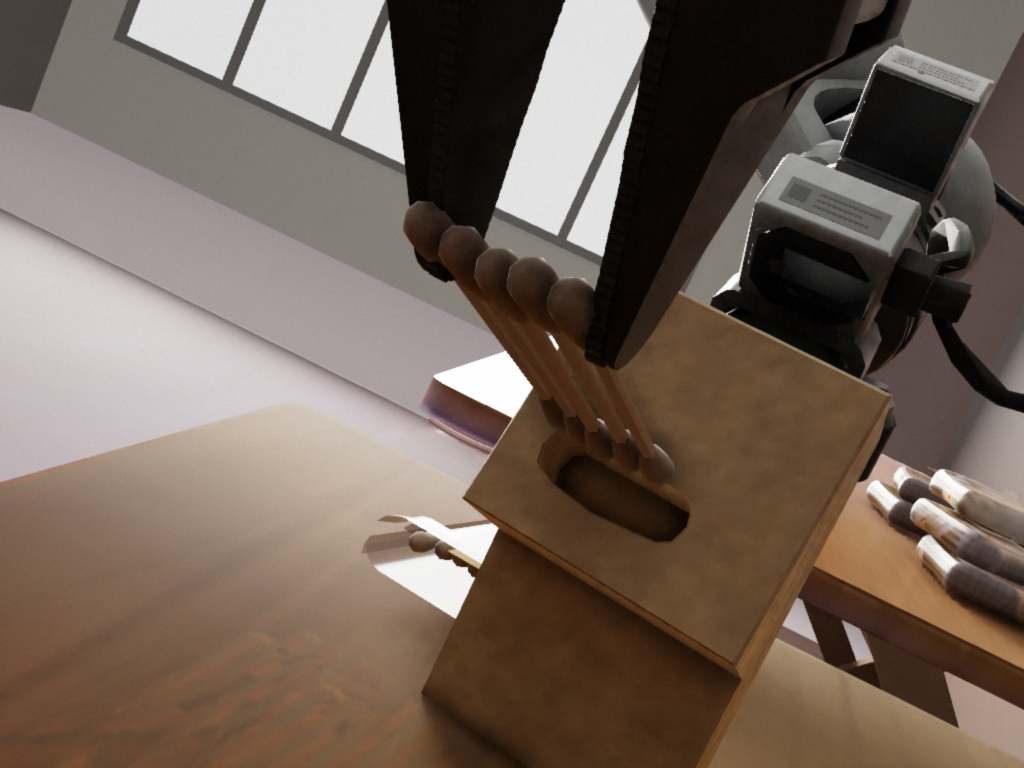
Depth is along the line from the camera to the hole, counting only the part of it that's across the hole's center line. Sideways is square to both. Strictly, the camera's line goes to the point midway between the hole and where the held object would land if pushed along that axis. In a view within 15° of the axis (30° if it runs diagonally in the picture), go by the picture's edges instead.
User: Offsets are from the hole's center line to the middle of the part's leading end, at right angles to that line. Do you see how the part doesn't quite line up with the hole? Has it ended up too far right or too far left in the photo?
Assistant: It's ended up too far right.
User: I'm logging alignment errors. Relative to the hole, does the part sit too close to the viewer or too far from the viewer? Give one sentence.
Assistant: It sits too far from the viewer.
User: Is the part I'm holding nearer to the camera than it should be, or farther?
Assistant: It's farther than it should be.
